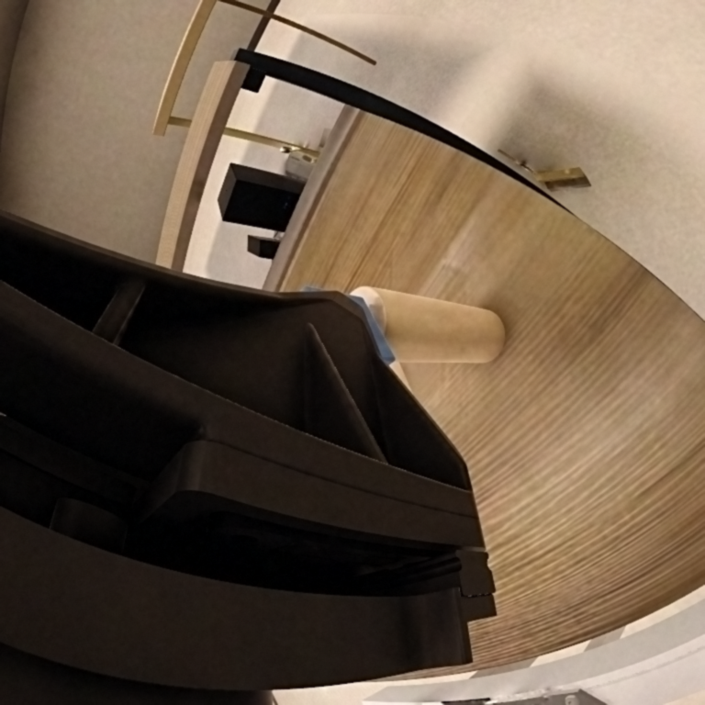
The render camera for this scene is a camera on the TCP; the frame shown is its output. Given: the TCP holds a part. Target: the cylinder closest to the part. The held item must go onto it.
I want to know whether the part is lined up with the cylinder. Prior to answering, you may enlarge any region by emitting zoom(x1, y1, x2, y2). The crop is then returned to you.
zoom(270, 260, 510, 500)
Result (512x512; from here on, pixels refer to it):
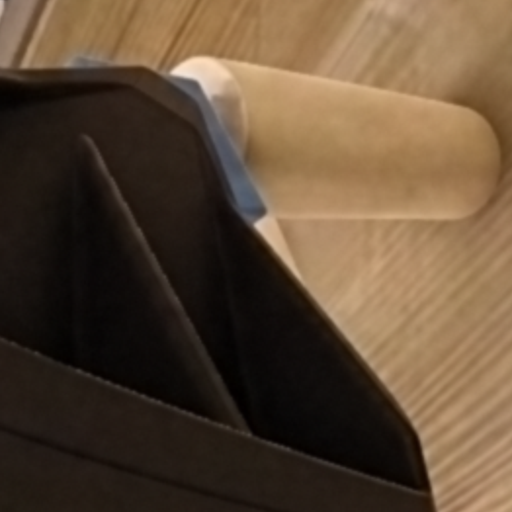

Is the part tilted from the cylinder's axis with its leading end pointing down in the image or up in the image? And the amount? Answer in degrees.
Down, 1°
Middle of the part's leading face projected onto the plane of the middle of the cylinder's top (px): (206, 192)
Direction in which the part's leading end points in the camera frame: [0.61, 0.01, 0.79]
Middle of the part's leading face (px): (172, 190)
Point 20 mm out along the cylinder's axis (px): (97, 128)
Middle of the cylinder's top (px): (190, 136)

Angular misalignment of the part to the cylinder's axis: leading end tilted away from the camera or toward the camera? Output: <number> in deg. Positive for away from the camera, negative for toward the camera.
15

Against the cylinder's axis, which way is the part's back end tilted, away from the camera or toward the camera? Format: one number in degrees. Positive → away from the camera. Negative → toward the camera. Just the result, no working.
-15

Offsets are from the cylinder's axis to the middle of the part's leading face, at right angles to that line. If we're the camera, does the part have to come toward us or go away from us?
away from us

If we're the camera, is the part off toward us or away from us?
toward us

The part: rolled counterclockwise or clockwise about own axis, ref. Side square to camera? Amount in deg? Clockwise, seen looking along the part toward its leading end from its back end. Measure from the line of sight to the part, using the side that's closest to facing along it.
Counterclockwise, 34°
